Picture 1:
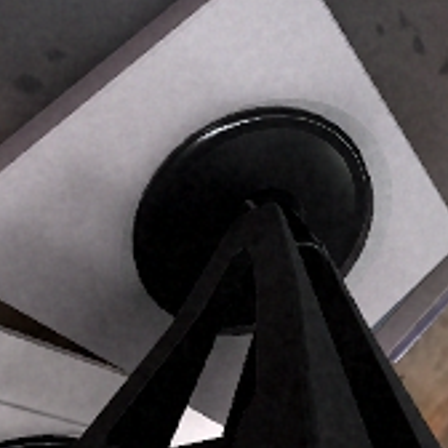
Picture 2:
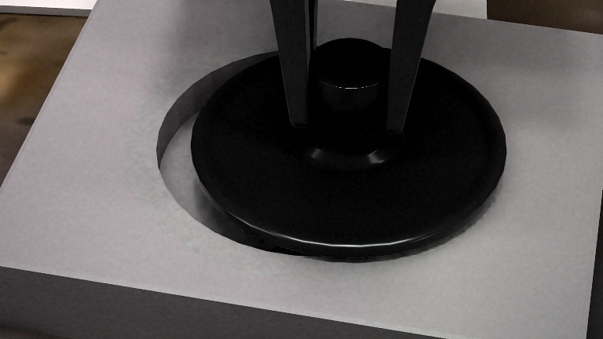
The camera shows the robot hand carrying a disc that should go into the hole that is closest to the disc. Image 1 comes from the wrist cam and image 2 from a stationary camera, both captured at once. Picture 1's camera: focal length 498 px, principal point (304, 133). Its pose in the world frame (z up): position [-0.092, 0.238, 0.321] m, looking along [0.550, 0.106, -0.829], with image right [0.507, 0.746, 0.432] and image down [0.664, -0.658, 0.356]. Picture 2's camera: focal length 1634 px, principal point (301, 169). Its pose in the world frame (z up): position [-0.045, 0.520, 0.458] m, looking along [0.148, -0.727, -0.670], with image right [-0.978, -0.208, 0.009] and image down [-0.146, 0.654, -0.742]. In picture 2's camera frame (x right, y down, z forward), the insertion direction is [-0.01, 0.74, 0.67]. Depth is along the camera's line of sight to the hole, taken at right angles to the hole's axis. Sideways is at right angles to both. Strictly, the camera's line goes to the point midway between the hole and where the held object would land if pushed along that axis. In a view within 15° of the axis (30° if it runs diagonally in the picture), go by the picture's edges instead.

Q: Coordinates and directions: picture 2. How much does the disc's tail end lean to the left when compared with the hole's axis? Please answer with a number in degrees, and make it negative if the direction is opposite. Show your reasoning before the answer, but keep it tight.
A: Leading end at (348, 149)
20 mm back along its center line: (349, 84)
If it were straight, that would be at (350, 85)
The difference has a component of 0.8 px to the left
At about 4.28 px/mm, that's 0.8 / 4.28 = 0.2 mm
Its tail end leans asin(0.2 / 20) = 1° that way, so its leading end points to the right
Answer: 1
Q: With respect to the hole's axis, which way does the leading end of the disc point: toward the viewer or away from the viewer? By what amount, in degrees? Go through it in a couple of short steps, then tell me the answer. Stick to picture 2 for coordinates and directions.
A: Leading end at (348, 149)
20 mm back along its center line: (349, 84)
If it were straight, that would be at (350, 85)
The difference has a component of 0.6 px away from the viewer
At about 2.7 px/mm, that's 0.6 / 2.7 = 0.2 mm
Its tail end leans asin(0.2 / 20) = 1° that way, so its leading end points toward the viewer
Answer: toward, 1°
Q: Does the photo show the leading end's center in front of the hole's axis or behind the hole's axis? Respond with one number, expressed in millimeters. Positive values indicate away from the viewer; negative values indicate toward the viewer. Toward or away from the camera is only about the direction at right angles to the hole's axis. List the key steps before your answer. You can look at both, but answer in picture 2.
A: Picture 2: leading end at (348, 149), hole at (314, 144)
Picture 1: leading end at (260, 221), hole at (272, 236)
Let g be the gap along the axis, d the offset away from picture 2's camera, and s the offset to the right in picture 2
s ≈ 8.3 mm
In picture 2 it looks -0.9 mm out along the axis: 0.75 g + 0.66 d - 0.01 s = -0.9
In picture 1 it looks -0.3 mm across the axis (right is positive): -0.96 d - 0.29 s = -0.3
Solving: g = 0.8 mm, d = -2.2 mm
Answer: -2.2
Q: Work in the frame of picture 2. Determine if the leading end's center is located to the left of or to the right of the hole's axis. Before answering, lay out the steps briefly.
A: Leading end at (348, 149), hole at (314, 144)
Gap along the axis ≈ 0.7 mm
Pushed straight in, it lands at (348, 151)
Its miss has a component of 34.1 px to the right
Scale that way ≈ 4.12 px/mm
Offset = 34.1 / 4.12 = 8.3 mm
Answer: right
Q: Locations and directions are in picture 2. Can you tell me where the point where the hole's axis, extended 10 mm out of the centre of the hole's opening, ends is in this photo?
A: (314, 113)
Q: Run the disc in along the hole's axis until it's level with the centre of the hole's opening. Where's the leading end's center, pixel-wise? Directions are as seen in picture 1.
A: (259, 220)
